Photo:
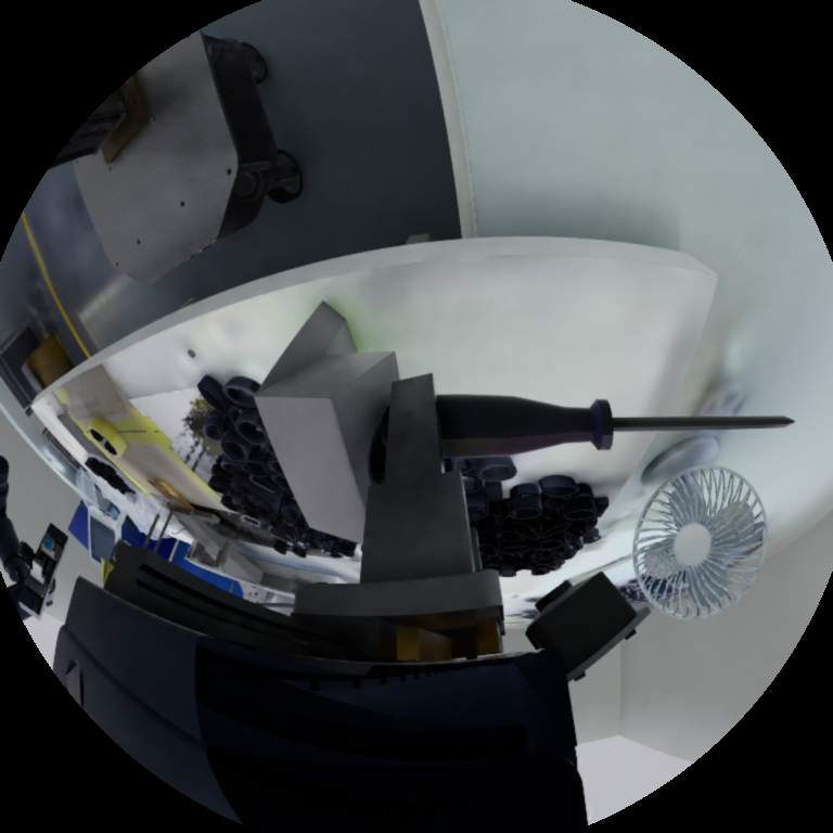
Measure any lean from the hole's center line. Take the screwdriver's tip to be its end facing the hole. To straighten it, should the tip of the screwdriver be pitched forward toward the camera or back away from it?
The tip should be pitched forward toward the camera.
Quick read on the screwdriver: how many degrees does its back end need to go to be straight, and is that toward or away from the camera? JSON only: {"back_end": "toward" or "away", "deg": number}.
{"back_end": "away", "deg": 2}
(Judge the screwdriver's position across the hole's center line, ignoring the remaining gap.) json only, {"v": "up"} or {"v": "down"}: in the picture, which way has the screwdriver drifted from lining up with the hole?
{"v": "up"}
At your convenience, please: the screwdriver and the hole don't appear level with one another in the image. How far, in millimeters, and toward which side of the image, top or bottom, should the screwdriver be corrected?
Toward the bottom, 12 mm
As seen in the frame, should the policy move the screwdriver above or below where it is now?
Below
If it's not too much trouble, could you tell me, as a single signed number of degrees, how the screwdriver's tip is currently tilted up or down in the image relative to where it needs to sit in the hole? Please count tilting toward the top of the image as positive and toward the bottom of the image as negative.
-3°
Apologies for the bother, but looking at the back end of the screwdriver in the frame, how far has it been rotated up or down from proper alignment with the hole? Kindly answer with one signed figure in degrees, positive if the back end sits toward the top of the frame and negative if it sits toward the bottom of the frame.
+3°
